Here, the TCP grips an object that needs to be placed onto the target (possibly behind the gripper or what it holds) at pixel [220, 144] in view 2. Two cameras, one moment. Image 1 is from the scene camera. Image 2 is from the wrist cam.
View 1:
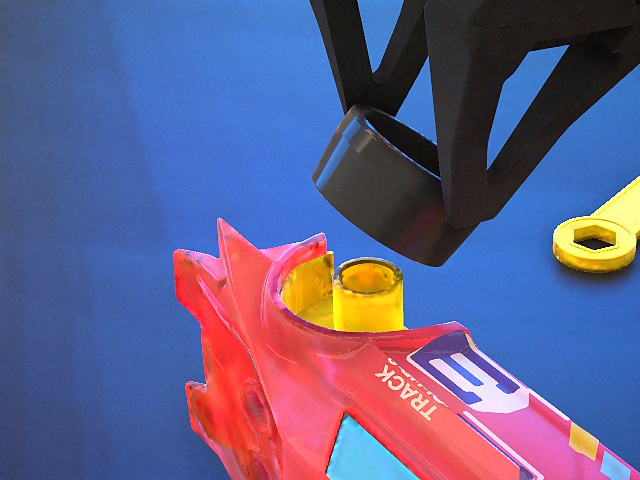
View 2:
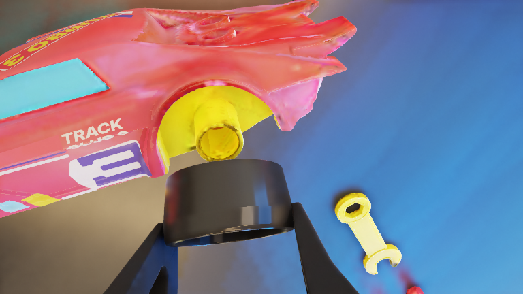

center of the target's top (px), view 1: (367, 275)
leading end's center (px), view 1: (377, 219)
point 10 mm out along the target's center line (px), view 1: (367, 245)
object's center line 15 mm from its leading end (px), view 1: (408, 175)
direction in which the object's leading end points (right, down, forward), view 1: [-0.55, 0.80, 0.26]
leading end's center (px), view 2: (225, 176)
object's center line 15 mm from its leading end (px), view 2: (229, 215)
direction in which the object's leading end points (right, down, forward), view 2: [-0.13, -0.94, 0.32]
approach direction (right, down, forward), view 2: [-0.19, -0.54, 0.82]
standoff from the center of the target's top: 18 mm
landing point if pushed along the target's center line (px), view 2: (221, 151)
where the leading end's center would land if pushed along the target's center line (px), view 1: (378, 272)
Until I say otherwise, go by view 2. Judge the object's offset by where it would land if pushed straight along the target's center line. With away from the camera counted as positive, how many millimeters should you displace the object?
-3 mm
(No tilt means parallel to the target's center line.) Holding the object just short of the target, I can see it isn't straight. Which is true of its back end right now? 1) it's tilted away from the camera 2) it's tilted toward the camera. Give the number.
1
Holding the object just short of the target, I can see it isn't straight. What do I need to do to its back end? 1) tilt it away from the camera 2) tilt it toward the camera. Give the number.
2
